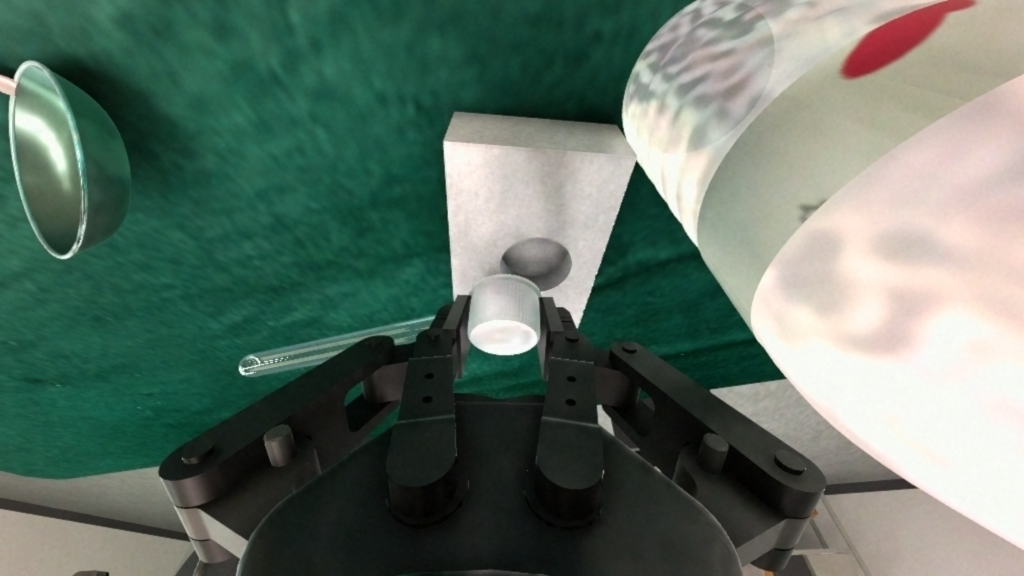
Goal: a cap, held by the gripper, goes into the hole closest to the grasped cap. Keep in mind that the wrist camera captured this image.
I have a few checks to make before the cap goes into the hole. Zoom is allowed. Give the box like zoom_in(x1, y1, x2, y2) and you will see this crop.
zoom_in(400, 200, 640, 440)
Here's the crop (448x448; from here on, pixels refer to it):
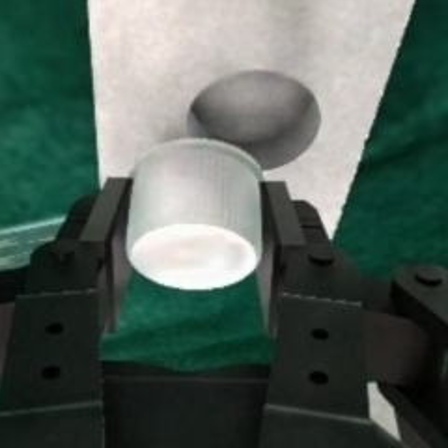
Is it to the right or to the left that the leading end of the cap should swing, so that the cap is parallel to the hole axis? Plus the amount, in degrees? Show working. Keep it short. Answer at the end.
Leading end at [196, 183]
20 mm back along its center line: [193, 251]
If it were straight, that would be at [195, 246]
The difference has a component of 2.4 px to the left
At about 4.31 px/mm, that's 2.4 / 4.31 = 0.6 mm
Its rear end leans asin(0.6 / 20) = 2° that way, so its leading end points to the right
Final answer: left, 2°
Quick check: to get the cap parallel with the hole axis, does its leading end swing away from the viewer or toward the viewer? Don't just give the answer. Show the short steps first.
Leading end at [196, 183]
20 mm back along its center line: [193, 251]
If it were straight, that would be at [195, 246]
The difference has a component of 5.5 px away from the viewer
At about 2.67 px/mm, that's 5.5 / 2.67 = 2.1 mm
Its rear end leans asin(2.1 / 20) = 6° that way, so its leading end points toward the viewer
Final answer: away
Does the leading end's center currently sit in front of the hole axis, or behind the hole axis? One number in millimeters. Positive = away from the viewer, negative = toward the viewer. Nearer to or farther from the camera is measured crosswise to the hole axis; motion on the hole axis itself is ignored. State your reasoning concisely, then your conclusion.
Leading end at [196, 183], hole at [253, 124]
Gap along the axis ≈ 16.2 mm
Pushed straight in, it lands at [197, 140]
Its miss has a component of 13.9 px away from the viewer
Scale that way ≈ 2.78 px/mm
Offset = 13.9 / 2.78 = 5.0 mm
Final answer: 5.0
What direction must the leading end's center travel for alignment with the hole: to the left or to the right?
right
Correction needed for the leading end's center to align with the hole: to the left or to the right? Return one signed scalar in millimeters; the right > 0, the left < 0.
15.2
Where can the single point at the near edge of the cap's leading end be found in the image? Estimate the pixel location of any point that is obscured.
[191, 138]
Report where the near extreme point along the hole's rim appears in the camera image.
[253, 69]
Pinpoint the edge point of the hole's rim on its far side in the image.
[252, 172]
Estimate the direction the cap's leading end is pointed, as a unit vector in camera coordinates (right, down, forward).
[0.02, -0.77, 0.64]
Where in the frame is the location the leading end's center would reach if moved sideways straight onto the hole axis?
[256, 167]
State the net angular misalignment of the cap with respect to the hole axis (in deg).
6°
